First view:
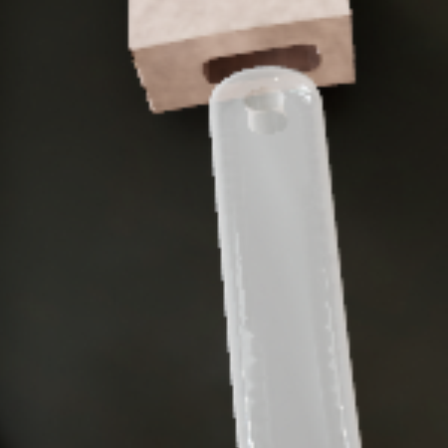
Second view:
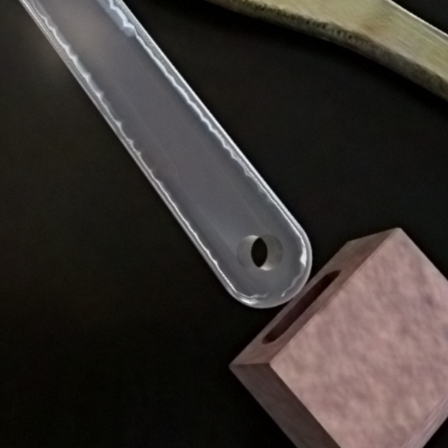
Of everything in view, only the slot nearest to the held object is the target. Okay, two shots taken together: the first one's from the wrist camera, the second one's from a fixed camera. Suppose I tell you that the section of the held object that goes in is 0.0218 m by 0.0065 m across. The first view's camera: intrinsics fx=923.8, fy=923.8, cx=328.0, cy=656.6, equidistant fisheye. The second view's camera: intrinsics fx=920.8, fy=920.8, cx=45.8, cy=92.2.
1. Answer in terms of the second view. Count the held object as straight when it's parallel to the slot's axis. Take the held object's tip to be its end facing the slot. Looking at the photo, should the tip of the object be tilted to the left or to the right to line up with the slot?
To the right.
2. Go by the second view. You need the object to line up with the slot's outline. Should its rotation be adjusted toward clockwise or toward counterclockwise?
It should be adjusted toward counterclockwise.
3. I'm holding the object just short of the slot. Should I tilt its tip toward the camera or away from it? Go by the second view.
Toward the camera.
